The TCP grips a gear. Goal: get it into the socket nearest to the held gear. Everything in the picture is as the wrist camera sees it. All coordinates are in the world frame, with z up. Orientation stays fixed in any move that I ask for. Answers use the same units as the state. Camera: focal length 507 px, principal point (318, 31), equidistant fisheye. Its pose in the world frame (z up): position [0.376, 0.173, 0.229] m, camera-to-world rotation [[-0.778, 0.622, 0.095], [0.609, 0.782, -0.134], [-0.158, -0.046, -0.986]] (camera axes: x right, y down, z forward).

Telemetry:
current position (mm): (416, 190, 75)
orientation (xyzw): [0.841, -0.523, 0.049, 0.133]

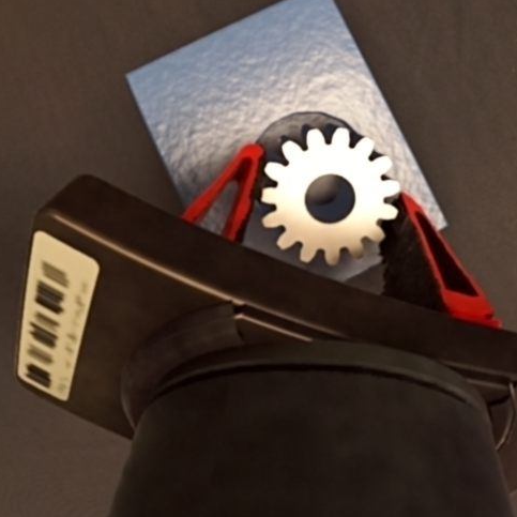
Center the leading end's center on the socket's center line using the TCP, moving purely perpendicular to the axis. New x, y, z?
(416, 185, 75)
